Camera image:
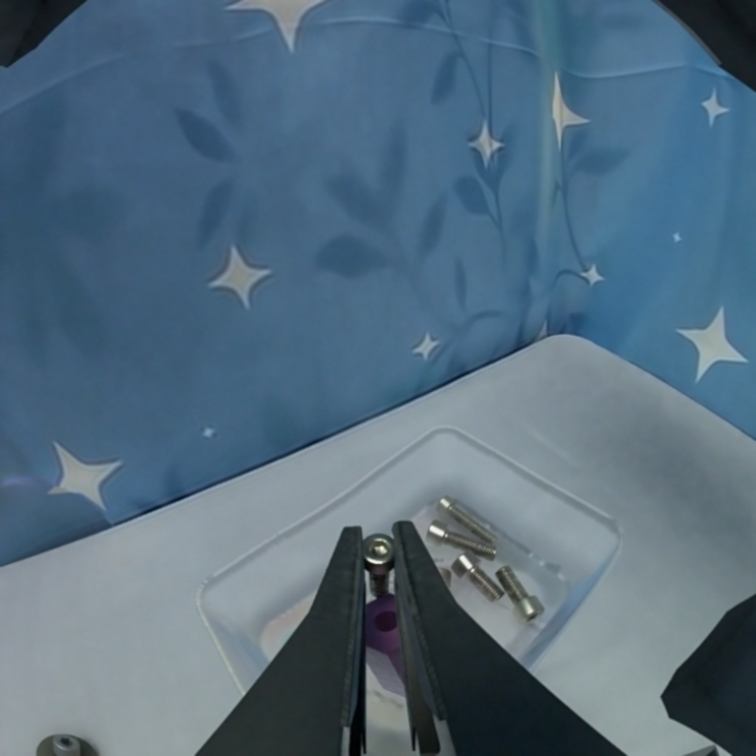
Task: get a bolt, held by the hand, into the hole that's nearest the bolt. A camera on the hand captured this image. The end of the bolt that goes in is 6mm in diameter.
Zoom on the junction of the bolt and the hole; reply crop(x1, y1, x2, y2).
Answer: crop(320, 530, 500, 710)
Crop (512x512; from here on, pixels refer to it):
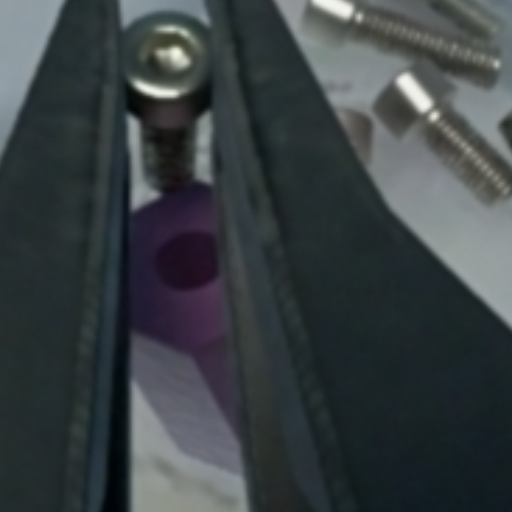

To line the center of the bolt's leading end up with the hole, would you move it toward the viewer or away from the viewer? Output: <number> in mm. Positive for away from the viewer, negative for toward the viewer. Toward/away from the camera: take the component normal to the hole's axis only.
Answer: -8.7

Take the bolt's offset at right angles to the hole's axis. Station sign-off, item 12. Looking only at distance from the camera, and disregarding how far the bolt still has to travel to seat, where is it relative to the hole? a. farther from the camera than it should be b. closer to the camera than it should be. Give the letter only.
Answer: a

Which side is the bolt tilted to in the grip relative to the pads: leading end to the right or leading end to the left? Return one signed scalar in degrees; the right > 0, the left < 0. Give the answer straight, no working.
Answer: 0

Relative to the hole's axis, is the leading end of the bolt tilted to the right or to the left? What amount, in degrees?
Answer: 8° left

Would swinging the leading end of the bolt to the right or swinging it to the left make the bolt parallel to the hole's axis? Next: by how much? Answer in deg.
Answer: 8° right

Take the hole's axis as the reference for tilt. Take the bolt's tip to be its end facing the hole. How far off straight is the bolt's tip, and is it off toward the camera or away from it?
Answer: 17°, away from the camera

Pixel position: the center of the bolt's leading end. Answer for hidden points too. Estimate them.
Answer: (169, 172)

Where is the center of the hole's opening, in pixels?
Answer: (190, 260)

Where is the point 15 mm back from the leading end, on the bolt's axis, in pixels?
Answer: (168, 112)

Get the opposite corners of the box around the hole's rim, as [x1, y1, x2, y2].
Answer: [153, 230, 228, 291]

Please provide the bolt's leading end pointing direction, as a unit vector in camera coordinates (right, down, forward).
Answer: [0.01, 0.84, 0.55]

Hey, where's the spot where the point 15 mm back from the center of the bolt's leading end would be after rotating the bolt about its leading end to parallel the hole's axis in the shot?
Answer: (133, 86)

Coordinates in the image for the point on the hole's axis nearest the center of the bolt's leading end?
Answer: (178, 233)

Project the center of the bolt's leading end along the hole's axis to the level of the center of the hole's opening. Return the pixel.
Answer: (180, 200)
